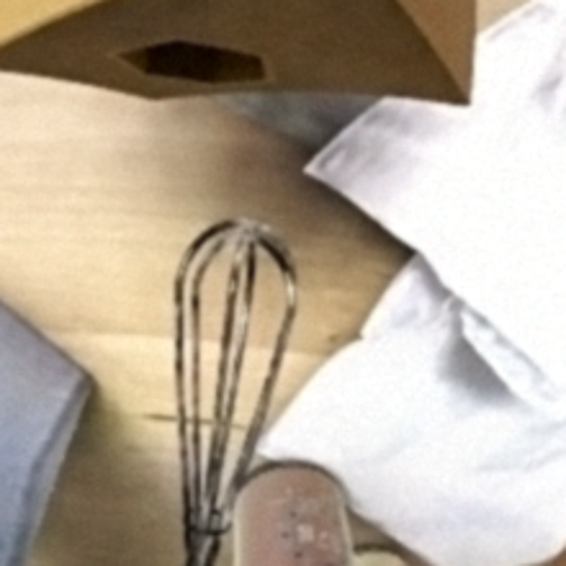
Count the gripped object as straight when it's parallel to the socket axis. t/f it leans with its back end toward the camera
true

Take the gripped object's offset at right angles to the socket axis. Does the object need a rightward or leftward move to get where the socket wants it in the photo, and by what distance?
Leftward, 9.8 mm

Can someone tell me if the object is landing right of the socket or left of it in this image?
It's landing right of it.

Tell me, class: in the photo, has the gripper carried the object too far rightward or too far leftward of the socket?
It has carried it too far rightward.

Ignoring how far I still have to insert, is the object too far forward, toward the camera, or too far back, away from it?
It's too far forward.
